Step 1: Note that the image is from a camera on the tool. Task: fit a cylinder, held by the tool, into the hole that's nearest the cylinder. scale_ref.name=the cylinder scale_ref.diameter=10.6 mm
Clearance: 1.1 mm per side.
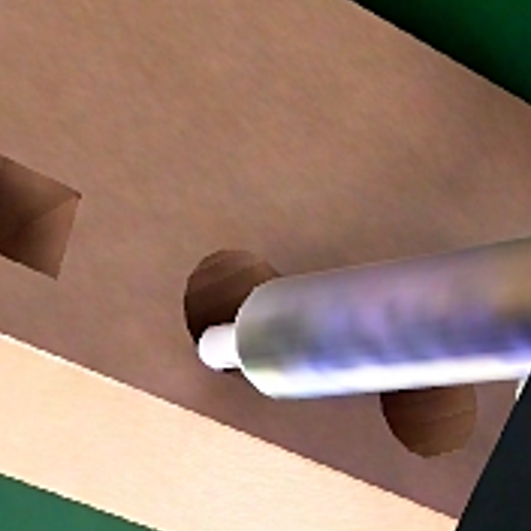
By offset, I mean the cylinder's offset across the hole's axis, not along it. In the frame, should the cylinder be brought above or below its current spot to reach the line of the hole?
Above
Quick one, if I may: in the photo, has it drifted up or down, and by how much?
Down, 1.9 mm
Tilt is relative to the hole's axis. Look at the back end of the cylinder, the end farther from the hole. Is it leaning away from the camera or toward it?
Away
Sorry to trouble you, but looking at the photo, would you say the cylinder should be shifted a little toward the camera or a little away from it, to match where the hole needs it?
away
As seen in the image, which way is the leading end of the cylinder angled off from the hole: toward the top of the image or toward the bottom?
top
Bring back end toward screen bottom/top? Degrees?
Toward screen top, 9°
